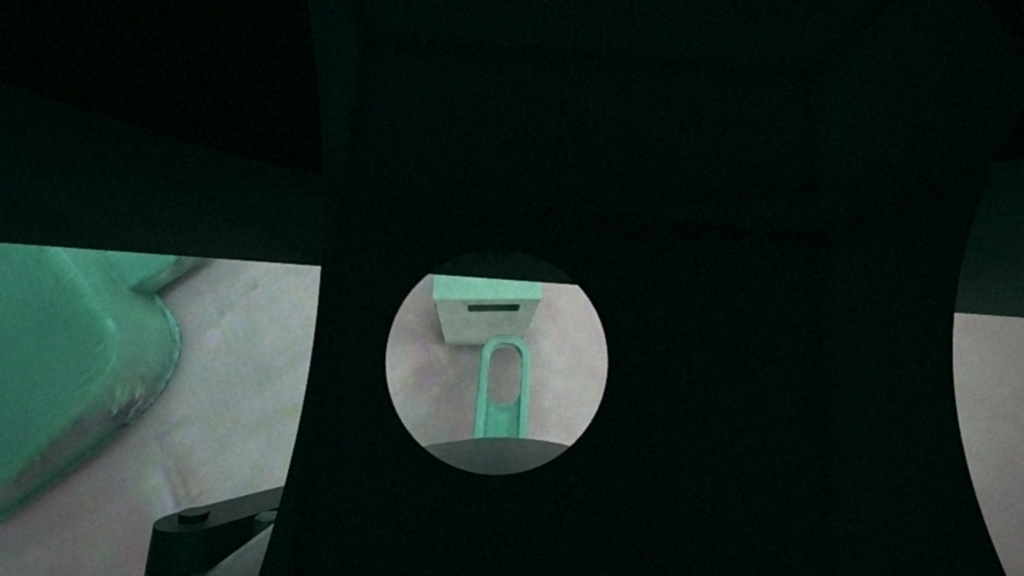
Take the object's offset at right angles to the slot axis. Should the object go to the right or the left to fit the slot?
It should go to the left.

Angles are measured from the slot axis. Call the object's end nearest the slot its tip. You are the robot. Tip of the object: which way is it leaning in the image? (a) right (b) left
a

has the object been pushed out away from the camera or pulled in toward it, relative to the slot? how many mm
pushed out away from the camera, 9 mm

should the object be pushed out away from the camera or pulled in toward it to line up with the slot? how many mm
pulled in toward the camera, 9 mm
